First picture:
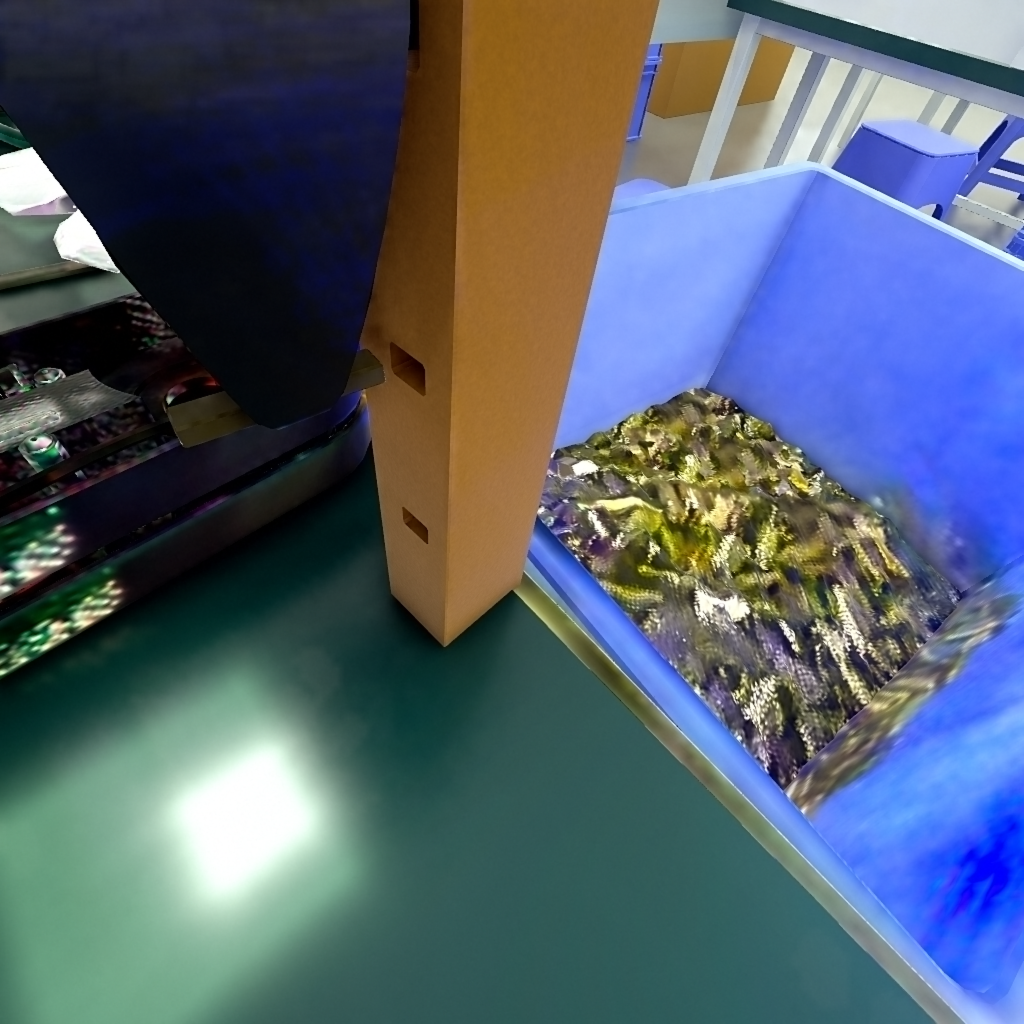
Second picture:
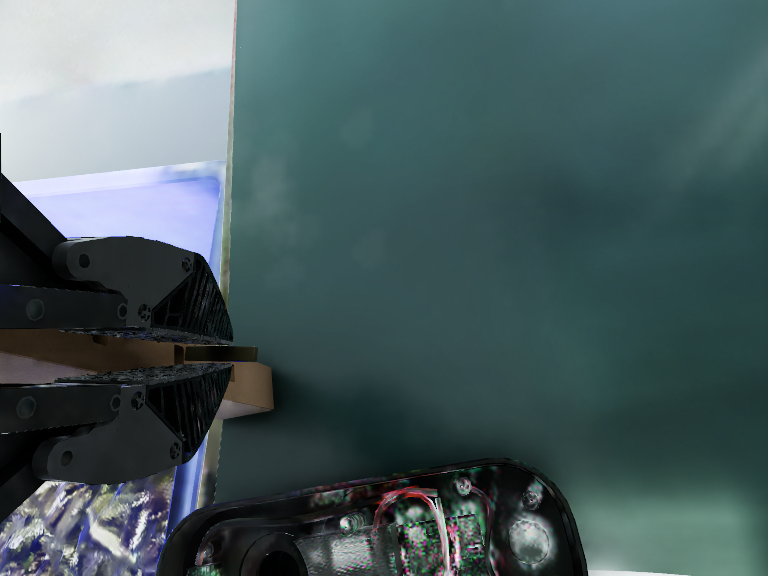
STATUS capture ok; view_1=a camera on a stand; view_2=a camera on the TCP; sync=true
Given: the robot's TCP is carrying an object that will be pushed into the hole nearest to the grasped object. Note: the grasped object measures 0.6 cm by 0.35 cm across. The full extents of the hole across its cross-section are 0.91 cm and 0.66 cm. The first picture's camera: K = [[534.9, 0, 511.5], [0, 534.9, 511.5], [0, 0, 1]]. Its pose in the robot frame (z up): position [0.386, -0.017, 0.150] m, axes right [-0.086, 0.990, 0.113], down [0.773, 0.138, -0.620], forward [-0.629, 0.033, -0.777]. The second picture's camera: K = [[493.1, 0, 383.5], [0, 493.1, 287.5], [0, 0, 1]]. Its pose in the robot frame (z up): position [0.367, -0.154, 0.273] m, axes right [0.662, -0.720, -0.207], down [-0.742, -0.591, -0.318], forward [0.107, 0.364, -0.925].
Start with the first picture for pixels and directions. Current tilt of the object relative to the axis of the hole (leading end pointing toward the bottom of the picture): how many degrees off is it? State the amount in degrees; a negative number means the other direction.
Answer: 7

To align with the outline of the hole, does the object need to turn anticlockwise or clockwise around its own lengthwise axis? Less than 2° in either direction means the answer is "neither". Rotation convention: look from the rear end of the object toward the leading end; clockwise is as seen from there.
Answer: Clockwise

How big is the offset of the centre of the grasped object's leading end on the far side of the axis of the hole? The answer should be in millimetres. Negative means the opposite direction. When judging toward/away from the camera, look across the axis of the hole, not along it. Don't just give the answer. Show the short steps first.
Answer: The first picture: leading end at (377, 364), hole at (407, 369)
The second picture: leading end at (187, 353), hole at (179, 356)
Let g be the gap along the axis, d the offset away from the first picture's camera, and s the offset downward in the first picture
s ≈ -2.6 mm
In the first picture it looks 4.0 mm out along the axis: 0.87 g + 0.49 d + 0.01 s = 4.0
In the second picture it looks -0.4 mm across the axis (down is positive): 0.91 d - 0.42 s = -0.4
Solving: g = 5.6 mm, d = -1.6 mm
So: -1.6

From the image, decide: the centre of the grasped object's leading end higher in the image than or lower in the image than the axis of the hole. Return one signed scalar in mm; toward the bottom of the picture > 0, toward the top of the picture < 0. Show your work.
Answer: Leading end at (377, 364), hole at (407, 369)
Gap along the axis ≈ 5.6 mm
Pushed straight in, it lands at (404, 352)
Its miss has a component of 16.8 px toward the top of the picture
Scale that way ≈ 6.34 px/mm
Offset = 16.8 / 6.34 = 2.6 mm
So: -2.6

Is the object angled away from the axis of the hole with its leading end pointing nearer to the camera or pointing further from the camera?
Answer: Nearer
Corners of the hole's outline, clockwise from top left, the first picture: (389, 339), (425, 366), (425, 398), (391, 372)
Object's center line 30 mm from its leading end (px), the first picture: (174, 428)
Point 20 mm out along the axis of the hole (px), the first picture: (302, 420)
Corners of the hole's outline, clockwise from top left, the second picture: (174, 343), (183, 347), (183, 368), (174, 365)
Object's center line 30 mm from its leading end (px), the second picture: (255, 354)
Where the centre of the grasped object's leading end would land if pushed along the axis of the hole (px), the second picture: (174, 356)

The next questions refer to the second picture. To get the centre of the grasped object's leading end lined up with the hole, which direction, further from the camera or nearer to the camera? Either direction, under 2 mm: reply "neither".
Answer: Further

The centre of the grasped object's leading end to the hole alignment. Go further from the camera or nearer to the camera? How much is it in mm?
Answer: Further, 3.1 mm
